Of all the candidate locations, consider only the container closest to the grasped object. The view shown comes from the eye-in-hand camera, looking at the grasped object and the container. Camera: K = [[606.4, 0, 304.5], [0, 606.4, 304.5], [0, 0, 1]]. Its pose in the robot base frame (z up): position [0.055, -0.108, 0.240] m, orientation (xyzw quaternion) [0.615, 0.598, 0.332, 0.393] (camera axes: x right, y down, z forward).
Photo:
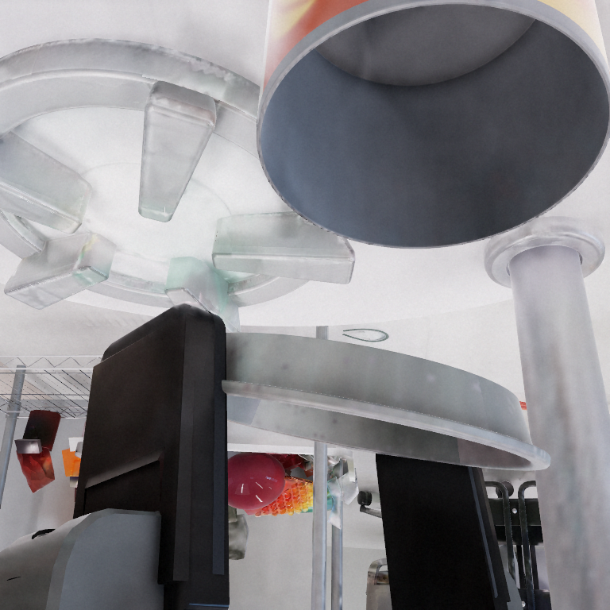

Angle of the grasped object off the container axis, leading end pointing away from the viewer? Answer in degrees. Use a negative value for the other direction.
-11
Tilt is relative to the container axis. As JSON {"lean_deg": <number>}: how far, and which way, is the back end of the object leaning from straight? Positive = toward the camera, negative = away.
{"lean_deg": -11}
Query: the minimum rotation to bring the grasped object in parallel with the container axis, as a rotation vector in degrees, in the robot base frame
[-8, -11, 0]
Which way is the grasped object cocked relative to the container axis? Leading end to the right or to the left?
Right
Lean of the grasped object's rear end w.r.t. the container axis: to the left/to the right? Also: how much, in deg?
9° left
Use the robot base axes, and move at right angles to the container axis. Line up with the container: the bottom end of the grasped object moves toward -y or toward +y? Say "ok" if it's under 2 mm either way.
+y
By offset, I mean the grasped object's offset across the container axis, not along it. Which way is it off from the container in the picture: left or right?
Left
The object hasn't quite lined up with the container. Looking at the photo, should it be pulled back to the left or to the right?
It should be pulled back to the right.
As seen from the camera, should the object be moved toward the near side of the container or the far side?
near
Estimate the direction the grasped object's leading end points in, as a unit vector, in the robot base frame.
[-0.20, 0.14, -0.97]
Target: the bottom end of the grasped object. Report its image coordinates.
(348, 379)
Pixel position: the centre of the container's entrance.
(426, 154)
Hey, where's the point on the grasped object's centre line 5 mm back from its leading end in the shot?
(343, 408)
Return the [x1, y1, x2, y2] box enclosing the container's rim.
[263, 3, 607, 246]
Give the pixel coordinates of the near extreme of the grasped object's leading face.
(328, 338)
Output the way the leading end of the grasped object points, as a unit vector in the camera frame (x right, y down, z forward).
[0.18, -0.94, 0.27]
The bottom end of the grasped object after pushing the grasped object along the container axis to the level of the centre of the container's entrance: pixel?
(354, 197)
